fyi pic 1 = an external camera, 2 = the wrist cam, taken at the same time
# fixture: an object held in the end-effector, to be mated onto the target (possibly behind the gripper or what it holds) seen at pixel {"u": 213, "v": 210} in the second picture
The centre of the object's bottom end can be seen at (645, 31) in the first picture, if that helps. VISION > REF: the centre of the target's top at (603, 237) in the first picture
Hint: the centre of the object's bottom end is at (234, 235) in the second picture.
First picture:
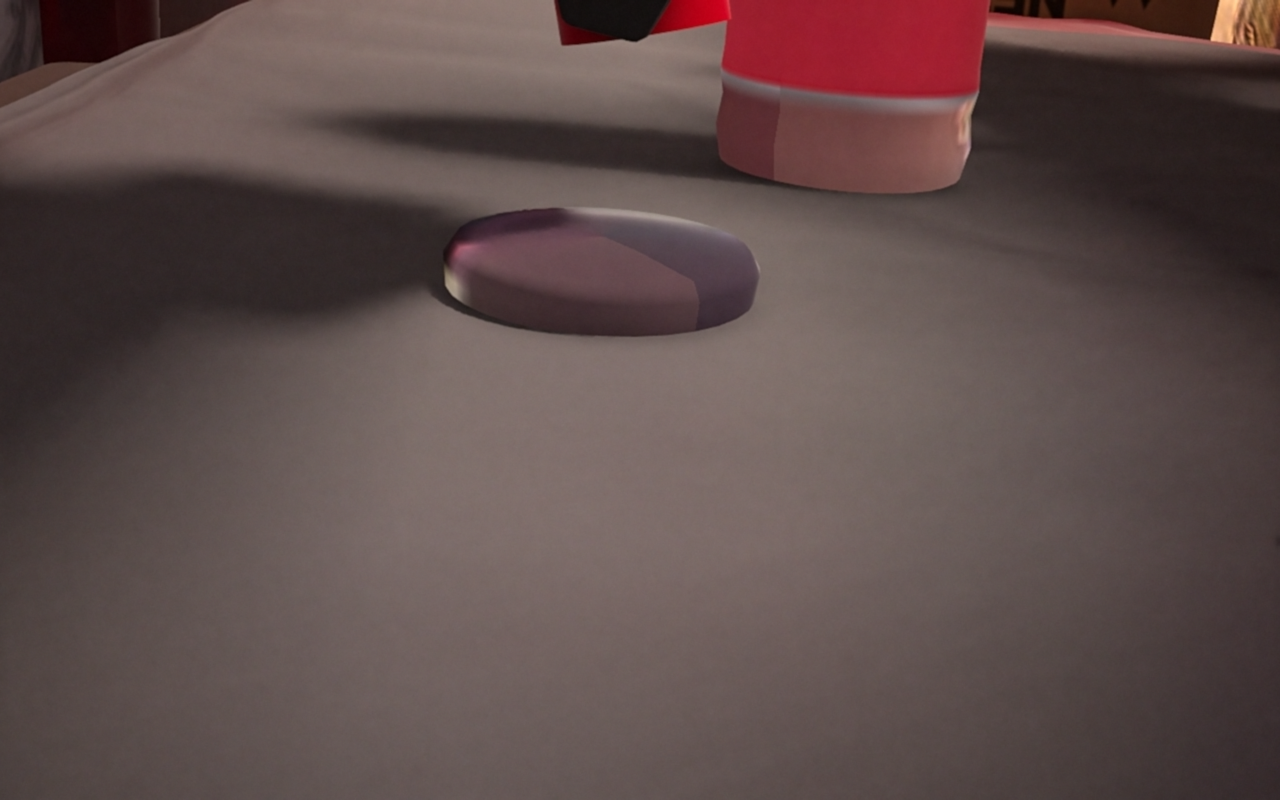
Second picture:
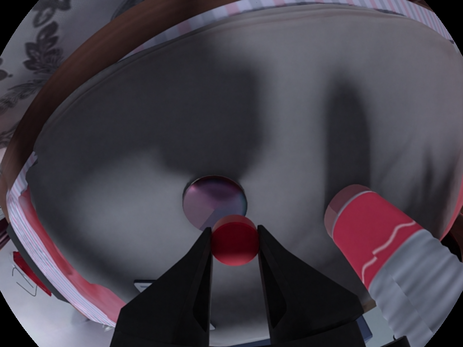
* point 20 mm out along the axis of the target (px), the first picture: (609, 121)
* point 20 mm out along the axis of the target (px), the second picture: (211, 224)
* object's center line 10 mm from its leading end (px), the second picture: (235, 242)
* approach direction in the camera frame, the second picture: [-0.02, -0.32, 0.95]
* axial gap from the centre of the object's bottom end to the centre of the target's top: 33.4 mm
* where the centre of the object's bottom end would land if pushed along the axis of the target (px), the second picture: (233, 210)
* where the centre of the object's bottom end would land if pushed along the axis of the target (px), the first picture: (633, 218)

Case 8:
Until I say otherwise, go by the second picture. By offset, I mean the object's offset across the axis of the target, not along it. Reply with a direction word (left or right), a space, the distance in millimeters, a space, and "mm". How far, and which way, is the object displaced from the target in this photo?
right 15.7 mm

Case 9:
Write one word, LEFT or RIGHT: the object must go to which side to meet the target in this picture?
LEFT

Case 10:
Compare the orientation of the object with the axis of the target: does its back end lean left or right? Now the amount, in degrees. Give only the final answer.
1.0 deg left

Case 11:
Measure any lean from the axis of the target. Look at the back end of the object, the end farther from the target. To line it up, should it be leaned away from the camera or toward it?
Away

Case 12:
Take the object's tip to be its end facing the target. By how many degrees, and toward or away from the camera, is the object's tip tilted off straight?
13.1 degrees, away from the camera.

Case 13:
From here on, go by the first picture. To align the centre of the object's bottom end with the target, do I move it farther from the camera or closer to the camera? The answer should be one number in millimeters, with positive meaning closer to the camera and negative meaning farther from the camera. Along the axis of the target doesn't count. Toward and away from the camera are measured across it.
+14.8

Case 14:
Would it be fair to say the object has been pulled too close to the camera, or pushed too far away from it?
pushed
